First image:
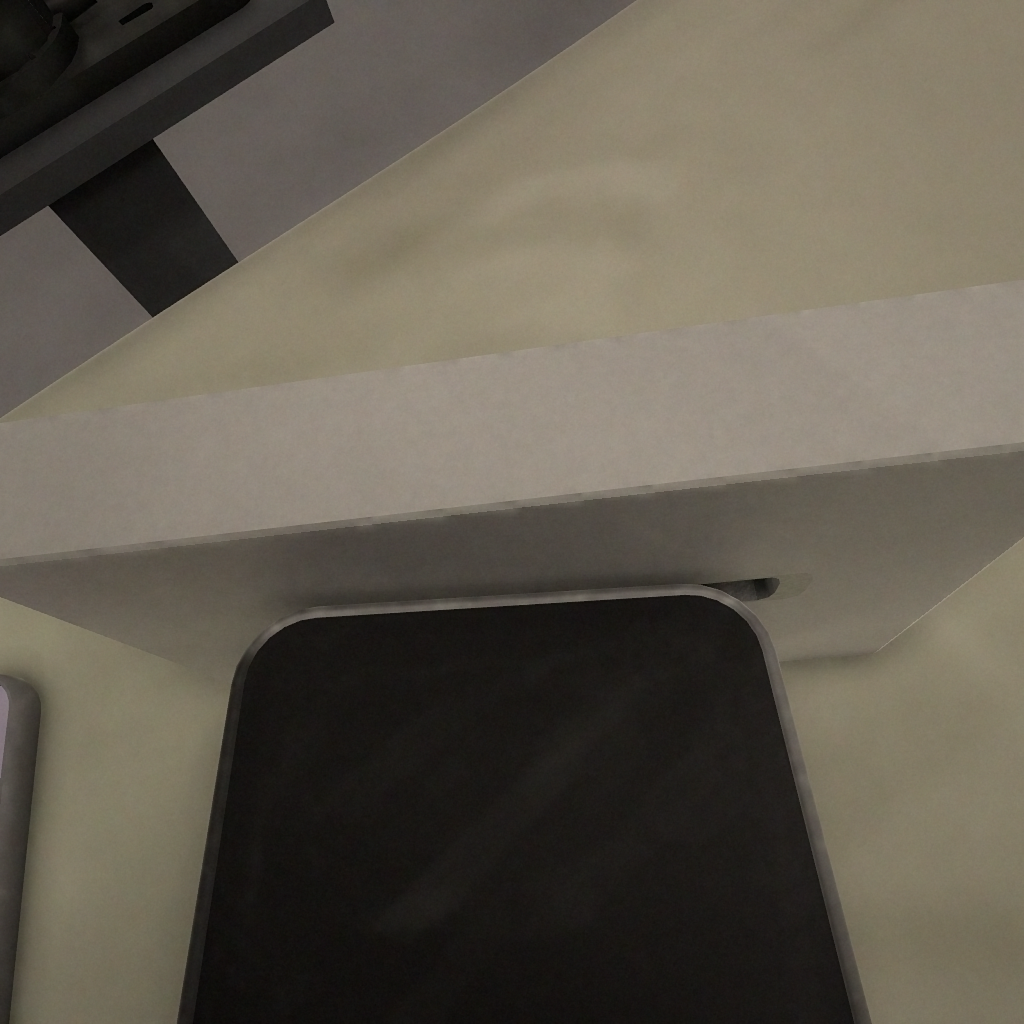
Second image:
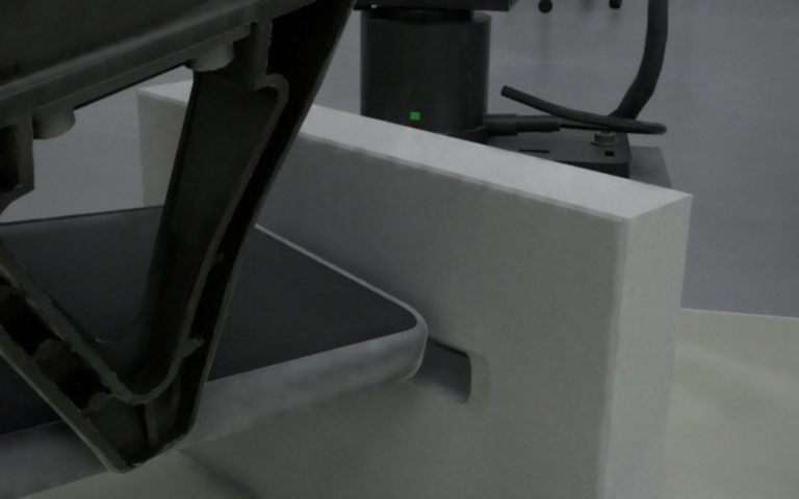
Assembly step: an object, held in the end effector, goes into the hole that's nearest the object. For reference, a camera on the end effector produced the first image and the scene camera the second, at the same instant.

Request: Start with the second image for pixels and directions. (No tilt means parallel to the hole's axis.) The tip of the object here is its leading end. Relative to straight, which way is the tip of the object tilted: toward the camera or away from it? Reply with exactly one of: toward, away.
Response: away
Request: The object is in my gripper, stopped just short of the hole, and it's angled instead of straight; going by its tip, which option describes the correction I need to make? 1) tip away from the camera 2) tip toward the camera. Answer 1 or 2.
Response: 2
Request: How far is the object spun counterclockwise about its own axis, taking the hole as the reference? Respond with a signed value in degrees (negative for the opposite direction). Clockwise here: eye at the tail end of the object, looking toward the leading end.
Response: -7
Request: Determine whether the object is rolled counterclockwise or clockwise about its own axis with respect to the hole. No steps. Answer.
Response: Clockwise
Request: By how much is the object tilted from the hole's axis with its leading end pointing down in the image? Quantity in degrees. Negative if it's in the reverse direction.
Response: 6
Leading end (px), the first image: [501, 603]
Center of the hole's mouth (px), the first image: [536, 610]
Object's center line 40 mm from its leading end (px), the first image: [514, 906]
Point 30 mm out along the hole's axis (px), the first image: [549, 808]
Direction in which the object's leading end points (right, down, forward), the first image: [-0.05, -0.85, 0.53]
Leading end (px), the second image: [317, 277]
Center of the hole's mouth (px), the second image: [336, 325]
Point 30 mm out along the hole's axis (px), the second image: [227, 367]
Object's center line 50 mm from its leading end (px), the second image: [121, 314]
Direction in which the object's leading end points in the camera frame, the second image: [0.67, -0.12, 0.74]
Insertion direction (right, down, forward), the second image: [0.69, -0.23, 0.69]
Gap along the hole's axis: 1.6 mm
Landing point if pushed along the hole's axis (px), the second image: [323, 275]
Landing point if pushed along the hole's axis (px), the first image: [500, 593]
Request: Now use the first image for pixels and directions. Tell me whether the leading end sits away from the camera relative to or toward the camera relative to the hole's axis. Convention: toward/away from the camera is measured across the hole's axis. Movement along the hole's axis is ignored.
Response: Toward
